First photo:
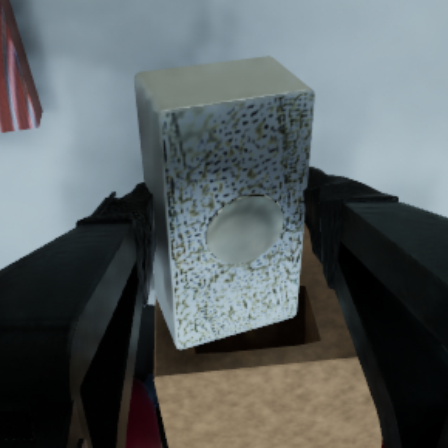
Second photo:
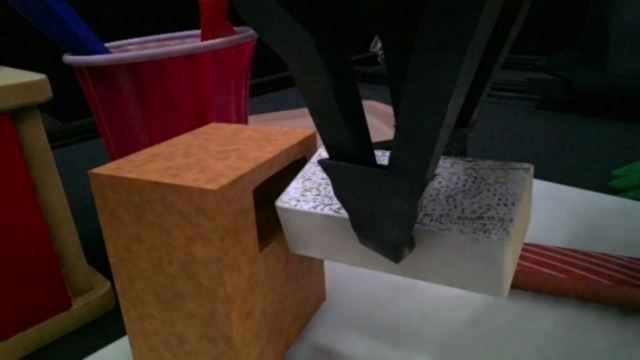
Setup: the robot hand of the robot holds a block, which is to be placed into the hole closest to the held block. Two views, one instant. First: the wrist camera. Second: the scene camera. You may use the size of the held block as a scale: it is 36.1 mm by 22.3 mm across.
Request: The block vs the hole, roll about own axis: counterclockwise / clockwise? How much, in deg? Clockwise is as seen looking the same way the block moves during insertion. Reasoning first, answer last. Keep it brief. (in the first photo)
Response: Across its leading end, its midline runs from (165, 323) to (280, 292)
Matched to the hole, that would run from (163, 311) to (285, 304)
So it's rolled about 16° counterclockwise
Answer: counterclockwise, 16 degrees
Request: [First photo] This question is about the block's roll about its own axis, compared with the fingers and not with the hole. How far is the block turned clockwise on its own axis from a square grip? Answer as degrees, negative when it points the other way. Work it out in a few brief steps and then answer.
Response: Across its leading end, its midline runs from (165, 323) to (280, 292)
Square in the fingers, that would run from (163, 310) to (285, 304)
So it's rolled about 17° counterclockwise
Answer: -17
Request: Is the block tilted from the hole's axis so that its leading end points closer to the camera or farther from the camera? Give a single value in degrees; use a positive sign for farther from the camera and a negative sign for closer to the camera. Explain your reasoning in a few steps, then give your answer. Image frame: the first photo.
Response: Leading end at (224, 307)
50 mm back along its center line: (222, 163)
If it were straight, that would be at (209, 162)
The difference has a component of 1.7 px closer to the camera
At about 2.12 px/mm, that's 1.7 / 2.12 = 0.8 mm
Its back end leans asin(0.8 / 50) = 1° that way, so its leading end points farther from the camera
Answer: 1
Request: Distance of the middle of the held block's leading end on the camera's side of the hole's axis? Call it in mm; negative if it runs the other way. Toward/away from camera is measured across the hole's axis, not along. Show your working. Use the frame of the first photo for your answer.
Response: The first photo: leading end at (224, 307), hole at (250, 318)
The second photo: leading end at (305, 196), hole at (284, 199)
Let g be the gap along the axis, d the offset away from the first photo's camera, and s the offset to the right in the first photo
s ≈ -7.2 mm
In the first photo it looks 3.6 mm out along the axis: 0.69 g + 0.73 d + 0.02 s = 3.6
In the second photo it looks -2.3 mm across the axis (down is positive): 0.91 d + 0.41 s = -2.3
Solving: g = 4.7 mm, d = 0.7 mm
Answer: -0.7
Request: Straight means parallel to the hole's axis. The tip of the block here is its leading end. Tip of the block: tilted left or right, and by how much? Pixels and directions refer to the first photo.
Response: Left by 4°
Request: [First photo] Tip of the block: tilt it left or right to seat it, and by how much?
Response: Right by 4°
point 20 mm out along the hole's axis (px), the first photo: (246, 267)
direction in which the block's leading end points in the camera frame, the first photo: [0.05, 0.82, 0.56]
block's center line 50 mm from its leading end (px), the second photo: (444, 217)
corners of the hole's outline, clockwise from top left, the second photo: (252, 188), (306, 152), (310, 209), (259, 254)
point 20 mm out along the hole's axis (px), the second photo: (336, 207)
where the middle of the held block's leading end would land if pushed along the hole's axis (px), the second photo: (294, 195)
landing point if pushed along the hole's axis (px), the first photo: (225, 318)
